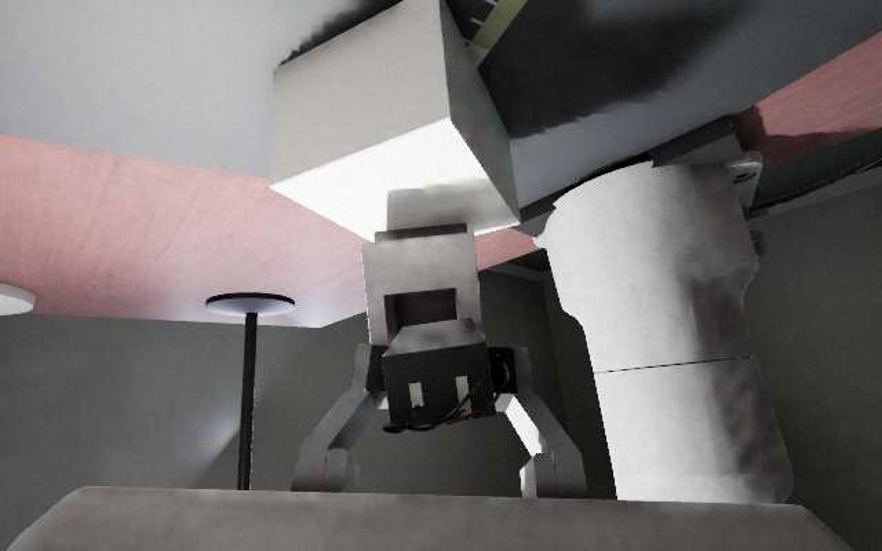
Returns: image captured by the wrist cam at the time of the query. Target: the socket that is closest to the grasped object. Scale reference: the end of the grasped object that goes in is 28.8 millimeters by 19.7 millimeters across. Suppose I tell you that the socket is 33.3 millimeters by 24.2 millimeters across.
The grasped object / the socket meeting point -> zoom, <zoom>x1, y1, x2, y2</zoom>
<zoom>340, 260, 540, 460</zoom>
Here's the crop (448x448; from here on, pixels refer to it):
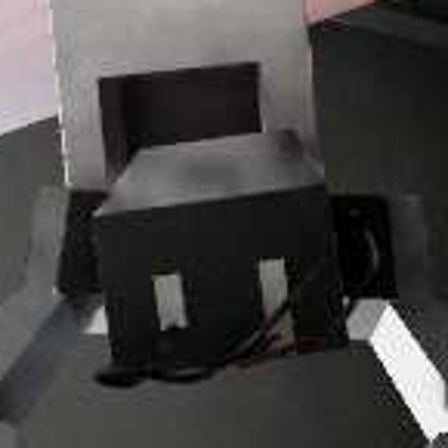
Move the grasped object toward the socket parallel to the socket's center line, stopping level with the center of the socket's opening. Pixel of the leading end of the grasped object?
(224,174)
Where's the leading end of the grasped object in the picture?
(223,189)
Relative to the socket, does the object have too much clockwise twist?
No.
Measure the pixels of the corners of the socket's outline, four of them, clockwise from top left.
(96,77), (259,61), (271,179), (108,196)
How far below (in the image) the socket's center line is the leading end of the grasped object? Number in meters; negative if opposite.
+0.009
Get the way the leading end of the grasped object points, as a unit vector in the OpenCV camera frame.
[0.01, -0.02, 1.00]
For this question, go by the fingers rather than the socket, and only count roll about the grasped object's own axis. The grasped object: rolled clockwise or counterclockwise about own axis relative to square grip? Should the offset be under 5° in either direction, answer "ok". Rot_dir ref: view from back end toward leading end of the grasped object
counterclockwise
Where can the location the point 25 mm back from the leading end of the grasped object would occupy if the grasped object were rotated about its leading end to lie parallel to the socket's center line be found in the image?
(222,217)
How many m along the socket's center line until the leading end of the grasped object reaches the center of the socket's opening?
Hard to tell when looking along the axis: roughly 0.001 to 0.019 m. A side view would help.
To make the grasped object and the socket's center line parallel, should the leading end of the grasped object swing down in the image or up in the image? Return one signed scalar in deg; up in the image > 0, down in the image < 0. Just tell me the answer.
-1
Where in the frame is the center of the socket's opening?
(183,128)
